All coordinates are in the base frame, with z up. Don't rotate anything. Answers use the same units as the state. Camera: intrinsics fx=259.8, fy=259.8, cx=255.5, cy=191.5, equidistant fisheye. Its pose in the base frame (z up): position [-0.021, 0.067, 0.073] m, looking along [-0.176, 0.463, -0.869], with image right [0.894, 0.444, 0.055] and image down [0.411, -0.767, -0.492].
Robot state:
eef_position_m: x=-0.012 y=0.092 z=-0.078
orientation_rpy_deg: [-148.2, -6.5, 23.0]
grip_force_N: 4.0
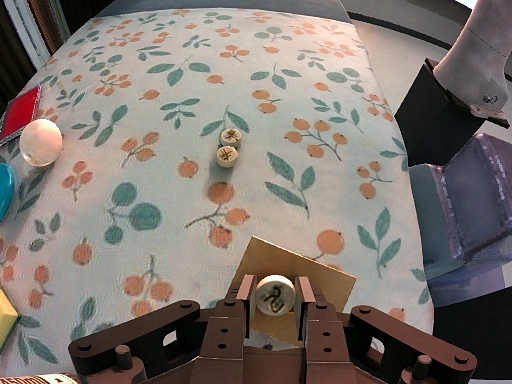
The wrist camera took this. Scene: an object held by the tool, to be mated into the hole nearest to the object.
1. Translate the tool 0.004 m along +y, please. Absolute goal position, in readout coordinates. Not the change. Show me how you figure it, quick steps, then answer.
Now at x=-0.012 y=0.092 z=-0.078
Move by x=0.000 y=0.004 z=0.000
x: -0.012 + 0.000 = -0.012
y: 0.092 + 0.004 = 0.096
z: -0.078 + 0.000 = -0.078
So: x=-0.012 y=0.096 z=-0.078

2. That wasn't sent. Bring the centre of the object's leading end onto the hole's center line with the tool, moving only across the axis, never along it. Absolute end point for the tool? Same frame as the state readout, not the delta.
x=0.000 y=0.093 z=-0.078
